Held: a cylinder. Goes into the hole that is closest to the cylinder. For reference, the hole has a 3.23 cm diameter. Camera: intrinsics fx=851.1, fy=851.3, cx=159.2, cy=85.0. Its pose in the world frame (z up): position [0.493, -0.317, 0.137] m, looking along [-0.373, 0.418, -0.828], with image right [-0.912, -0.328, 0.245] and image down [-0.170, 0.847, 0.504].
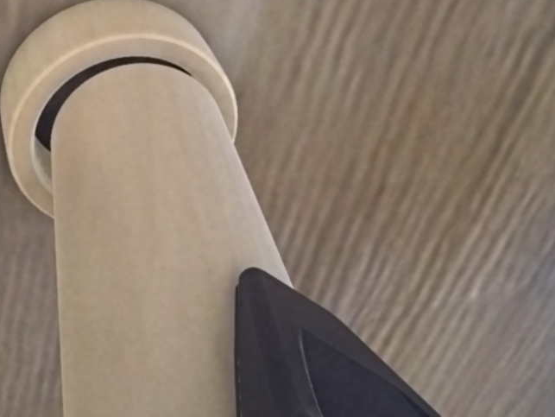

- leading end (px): (138, 141)
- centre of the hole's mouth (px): (127, 140)
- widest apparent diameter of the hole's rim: 188 px
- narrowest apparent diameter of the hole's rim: 151 px
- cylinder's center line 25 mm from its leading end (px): (157, 228)
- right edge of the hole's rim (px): (215, 105)
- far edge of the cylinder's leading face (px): (163, 208)
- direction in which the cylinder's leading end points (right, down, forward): [-0.14, -0.45, 0.88]
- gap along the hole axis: 4 mm
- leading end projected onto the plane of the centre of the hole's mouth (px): (132, 127)
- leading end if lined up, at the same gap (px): (132, 154)
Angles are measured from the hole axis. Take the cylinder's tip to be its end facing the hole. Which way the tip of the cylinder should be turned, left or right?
It should be turned to the left.
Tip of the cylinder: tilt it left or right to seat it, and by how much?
Left by 5°
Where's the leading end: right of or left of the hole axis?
right
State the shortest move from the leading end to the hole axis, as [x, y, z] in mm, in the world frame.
[0.1, 2.7, 0.0]
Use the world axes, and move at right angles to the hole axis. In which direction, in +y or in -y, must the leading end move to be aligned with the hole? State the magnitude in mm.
3 mm +y
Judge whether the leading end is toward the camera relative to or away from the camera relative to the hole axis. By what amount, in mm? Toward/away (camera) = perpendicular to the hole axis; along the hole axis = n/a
2 mm toward
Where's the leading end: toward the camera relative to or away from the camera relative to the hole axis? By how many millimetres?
2 mm toward
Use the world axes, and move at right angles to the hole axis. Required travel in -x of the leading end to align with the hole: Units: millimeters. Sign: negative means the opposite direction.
0
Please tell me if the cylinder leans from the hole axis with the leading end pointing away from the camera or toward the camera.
away
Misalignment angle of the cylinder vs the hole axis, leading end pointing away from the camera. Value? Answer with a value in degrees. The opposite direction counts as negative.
6
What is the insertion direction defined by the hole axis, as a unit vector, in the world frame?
[0.00, 0.00, -1.00]
